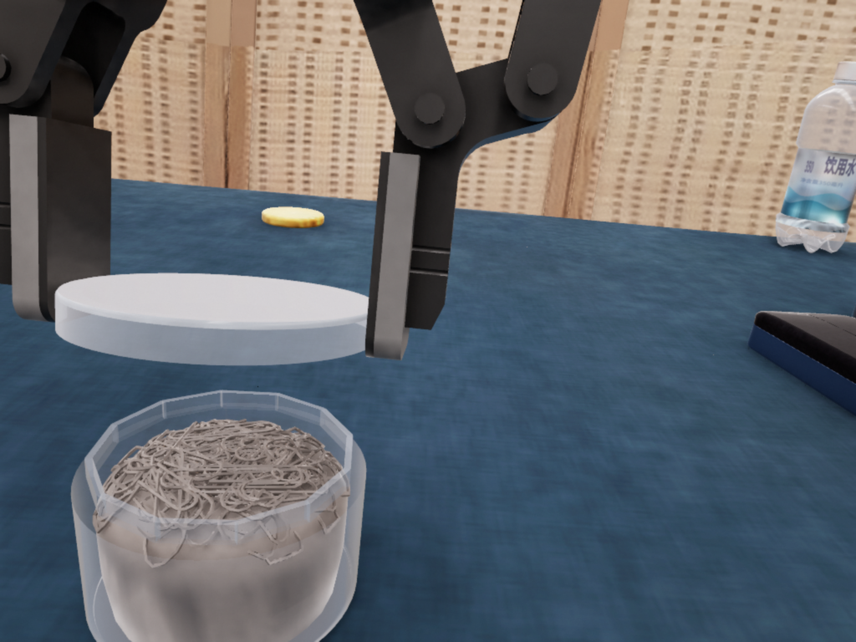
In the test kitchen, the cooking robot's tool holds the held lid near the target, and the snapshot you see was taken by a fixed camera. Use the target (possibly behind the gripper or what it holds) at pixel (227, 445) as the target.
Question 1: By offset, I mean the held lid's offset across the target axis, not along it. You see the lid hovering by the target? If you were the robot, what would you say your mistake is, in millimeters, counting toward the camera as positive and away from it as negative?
-3 mm
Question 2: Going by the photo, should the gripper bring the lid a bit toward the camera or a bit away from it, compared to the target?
A bit toward the camera, 3 mm.
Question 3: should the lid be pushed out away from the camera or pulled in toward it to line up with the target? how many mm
pulled in toward the camera, 3 mm
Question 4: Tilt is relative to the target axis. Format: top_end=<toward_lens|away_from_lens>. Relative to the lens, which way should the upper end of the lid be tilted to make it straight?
top_end=toward_lens
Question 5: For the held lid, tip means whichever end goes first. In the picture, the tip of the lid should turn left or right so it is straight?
right
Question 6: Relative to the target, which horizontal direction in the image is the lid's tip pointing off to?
Left
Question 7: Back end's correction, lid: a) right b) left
b
